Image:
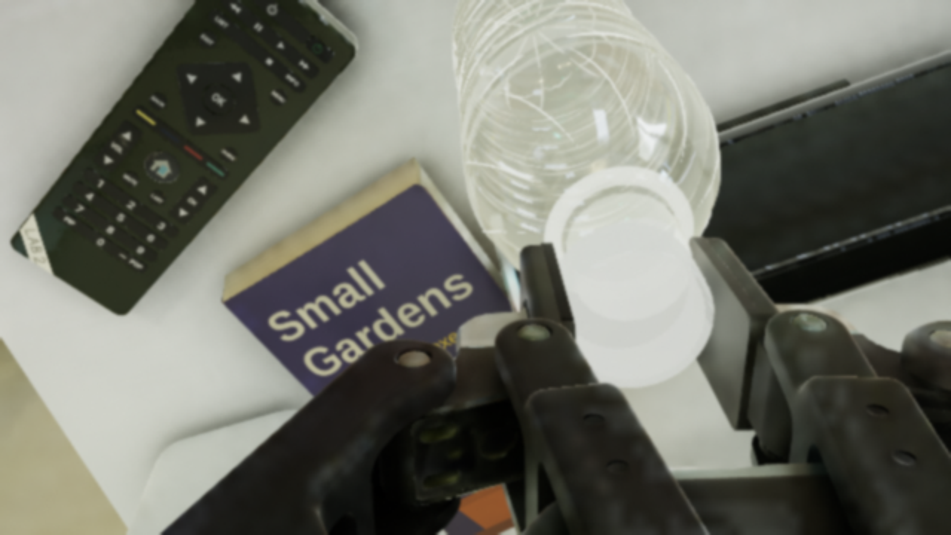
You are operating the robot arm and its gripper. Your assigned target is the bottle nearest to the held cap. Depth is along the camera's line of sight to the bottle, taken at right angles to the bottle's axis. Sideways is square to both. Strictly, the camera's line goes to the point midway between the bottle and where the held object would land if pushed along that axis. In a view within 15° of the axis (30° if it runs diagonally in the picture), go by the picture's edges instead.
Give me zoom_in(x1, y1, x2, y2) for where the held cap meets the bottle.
zoom_in(480, 110, 780, 410)
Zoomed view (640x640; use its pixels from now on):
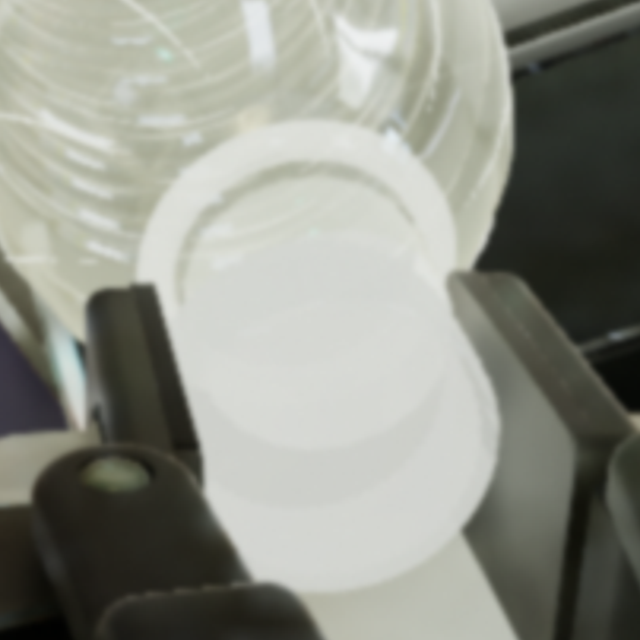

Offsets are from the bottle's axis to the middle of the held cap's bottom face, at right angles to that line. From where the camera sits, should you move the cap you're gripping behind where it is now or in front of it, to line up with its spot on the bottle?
In front

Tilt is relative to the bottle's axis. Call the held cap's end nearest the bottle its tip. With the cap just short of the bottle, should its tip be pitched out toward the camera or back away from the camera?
Out toward the camera

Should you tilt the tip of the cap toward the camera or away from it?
toward
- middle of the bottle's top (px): (327, 343)
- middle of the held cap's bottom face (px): (306, 386)
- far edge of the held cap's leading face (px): (357, 513)
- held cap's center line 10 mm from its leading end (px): (326, 435)
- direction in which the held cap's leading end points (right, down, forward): [-0.02, -0.40, 0.92]
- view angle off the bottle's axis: 33 degrees
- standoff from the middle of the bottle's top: 3.9 mm
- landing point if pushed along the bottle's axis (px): (298, 364)
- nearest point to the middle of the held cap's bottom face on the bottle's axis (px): (336, 365)
